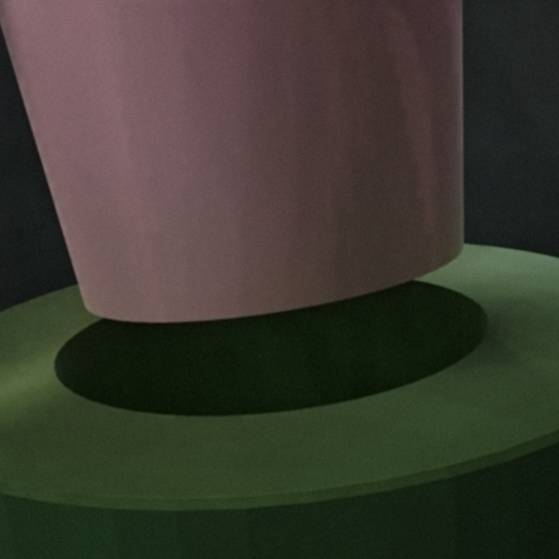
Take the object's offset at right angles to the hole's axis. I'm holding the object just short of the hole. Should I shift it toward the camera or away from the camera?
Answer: I should shift it toward the camera.

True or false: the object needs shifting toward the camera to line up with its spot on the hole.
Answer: True

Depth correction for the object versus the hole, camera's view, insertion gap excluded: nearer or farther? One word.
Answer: nearer

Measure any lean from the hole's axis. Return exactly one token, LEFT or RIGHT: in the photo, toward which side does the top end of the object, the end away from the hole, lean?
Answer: LEFT

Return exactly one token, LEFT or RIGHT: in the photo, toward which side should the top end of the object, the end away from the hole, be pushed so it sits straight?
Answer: RIGHT

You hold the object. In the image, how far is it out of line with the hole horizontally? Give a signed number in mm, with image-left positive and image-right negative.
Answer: -1.2 mm

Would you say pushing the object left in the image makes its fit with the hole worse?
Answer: No

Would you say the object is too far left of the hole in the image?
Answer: No

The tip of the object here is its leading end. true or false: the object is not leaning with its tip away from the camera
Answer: true

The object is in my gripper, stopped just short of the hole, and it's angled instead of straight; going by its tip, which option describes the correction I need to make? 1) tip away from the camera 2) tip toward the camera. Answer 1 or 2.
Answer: 1

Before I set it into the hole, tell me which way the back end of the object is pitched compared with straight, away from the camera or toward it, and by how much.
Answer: Away from the camera by 4°
